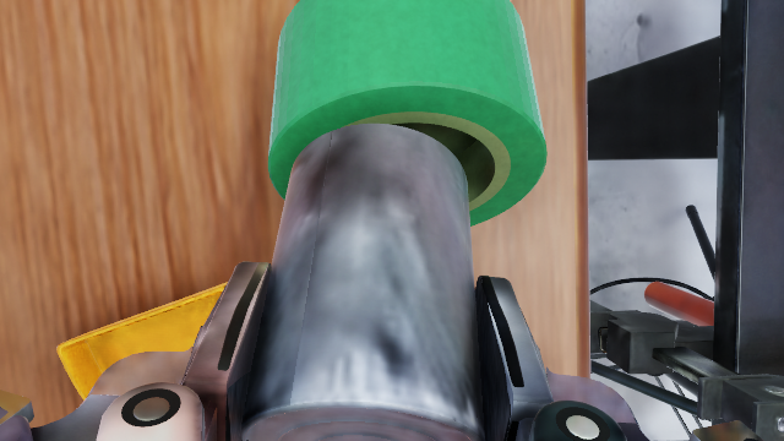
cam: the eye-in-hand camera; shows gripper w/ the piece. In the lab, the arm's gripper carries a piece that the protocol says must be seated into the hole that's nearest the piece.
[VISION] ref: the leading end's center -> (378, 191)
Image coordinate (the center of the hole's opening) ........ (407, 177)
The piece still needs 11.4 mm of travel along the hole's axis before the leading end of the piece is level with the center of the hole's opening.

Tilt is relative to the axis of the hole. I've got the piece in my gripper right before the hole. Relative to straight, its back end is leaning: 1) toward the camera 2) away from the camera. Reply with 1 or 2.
1
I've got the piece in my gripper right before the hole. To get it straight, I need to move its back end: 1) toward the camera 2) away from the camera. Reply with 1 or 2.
2
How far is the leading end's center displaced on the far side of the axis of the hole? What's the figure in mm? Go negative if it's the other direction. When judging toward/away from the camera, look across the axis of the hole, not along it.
-12.0
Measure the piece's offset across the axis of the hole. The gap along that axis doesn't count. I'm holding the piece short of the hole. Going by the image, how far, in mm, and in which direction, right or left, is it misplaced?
7.4 mm, left
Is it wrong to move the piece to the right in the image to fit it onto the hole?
No
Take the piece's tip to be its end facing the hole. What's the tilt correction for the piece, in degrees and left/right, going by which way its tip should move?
3° left
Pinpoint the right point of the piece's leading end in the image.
(467, 191)
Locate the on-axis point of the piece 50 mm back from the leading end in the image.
(364, 389)
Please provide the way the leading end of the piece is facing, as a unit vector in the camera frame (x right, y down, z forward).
[0.04, -0.77, 0.64]
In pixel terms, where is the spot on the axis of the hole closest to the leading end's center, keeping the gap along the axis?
(409, 214)
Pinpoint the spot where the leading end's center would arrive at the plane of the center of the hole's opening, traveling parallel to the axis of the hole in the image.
(377, 152)
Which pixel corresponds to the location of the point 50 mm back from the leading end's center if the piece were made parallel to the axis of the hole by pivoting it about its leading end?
(383, 404)
